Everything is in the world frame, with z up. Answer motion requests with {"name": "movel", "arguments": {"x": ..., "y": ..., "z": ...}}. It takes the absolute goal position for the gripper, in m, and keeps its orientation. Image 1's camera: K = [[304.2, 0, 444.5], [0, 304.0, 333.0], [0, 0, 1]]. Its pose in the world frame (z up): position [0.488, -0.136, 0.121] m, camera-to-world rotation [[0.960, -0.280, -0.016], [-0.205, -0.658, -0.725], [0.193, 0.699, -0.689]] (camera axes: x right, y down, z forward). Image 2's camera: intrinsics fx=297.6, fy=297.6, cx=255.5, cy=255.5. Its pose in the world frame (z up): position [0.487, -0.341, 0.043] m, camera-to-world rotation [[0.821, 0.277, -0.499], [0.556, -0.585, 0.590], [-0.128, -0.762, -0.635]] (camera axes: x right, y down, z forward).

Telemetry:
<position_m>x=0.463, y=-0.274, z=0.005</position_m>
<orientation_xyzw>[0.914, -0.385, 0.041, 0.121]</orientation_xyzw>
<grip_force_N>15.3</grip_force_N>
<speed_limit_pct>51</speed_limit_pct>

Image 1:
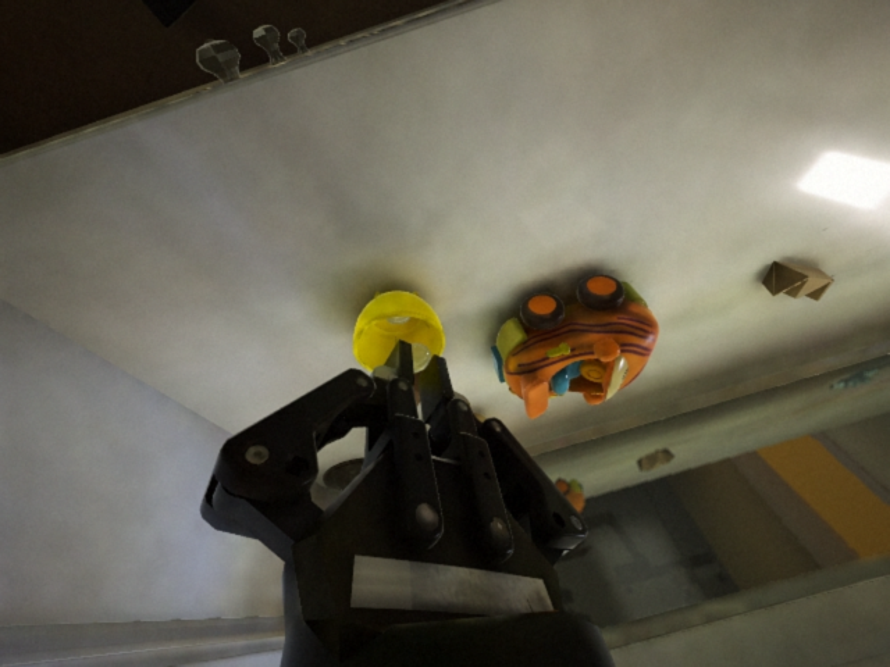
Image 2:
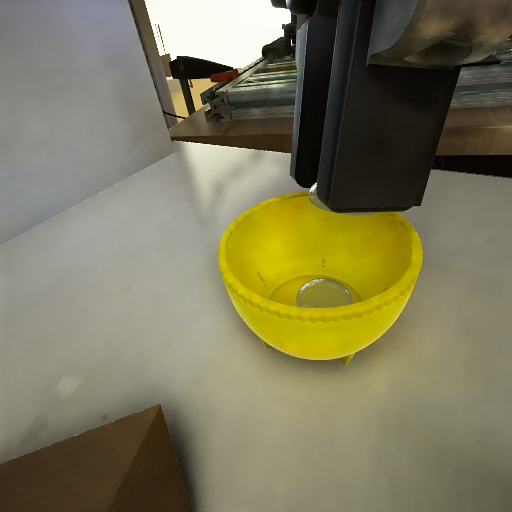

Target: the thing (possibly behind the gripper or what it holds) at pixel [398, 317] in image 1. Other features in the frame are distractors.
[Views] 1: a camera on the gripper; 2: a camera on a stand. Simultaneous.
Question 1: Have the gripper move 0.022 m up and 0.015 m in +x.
{"name": "movel", "arguments": {"x": 0.478, "y": -0.274, "z": 0.027}}
